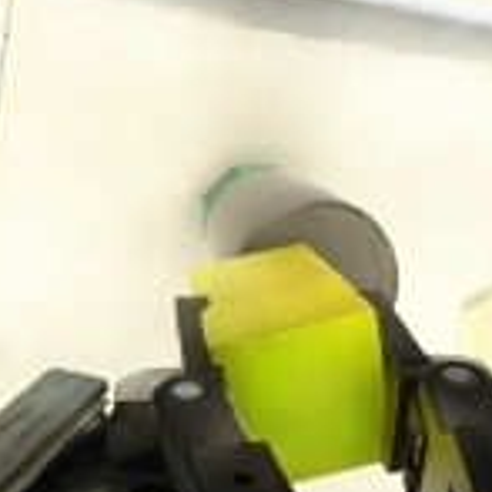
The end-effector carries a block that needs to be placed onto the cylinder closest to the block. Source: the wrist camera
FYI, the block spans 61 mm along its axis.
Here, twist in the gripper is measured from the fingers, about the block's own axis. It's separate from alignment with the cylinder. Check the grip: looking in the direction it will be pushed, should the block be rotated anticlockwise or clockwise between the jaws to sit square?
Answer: It should be rotated clockwise between the jaws.
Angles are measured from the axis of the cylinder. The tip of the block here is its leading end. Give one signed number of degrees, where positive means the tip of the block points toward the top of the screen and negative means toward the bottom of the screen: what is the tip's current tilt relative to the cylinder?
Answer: -2
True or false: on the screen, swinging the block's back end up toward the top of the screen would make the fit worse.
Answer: True
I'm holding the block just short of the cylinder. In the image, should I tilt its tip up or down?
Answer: Up
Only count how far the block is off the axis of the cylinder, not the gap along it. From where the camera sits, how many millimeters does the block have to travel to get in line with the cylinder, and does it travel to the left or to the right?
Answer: 16.1 mm, to the right
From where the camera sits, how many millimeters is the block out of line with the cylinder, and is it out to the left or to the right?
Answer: 16.1 mm, to the left
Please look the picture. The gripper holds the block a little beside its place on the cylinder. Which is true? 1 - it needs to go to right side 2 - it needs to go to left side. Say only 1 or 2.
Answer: 1
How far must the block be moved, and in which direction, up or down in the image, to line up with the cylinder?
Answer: 4.8 mm up
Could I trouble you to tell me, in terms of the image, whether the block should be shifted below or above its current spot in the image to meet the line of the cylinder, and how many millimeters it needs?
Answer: Above, 4.8 mm
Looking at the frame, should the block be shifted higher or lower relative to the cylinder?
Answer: Higher
